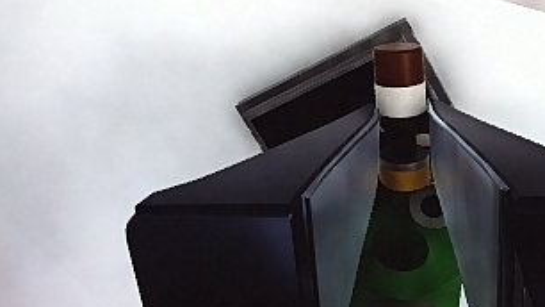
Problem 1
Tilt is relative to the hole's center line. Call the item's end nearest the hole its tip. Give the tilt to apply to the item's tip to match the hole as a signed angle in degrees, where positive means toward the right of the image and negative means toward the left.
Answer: -8°
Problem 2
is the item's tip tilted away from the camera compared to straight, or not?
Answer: no
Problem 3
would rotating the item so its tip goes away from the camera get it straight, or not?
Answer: yes
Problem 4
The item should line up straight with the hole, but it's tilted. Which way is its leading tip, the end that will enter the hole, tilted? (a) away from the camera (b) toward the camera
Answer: b
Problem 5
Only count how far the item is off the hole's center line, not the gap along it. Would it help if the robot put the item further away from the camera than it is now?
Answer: No
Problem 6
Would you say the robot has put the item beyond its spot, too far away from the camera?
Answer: Yes
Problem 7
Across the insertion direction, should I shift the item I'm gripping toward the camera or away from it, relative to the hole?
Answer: I should shift it toward the camera.
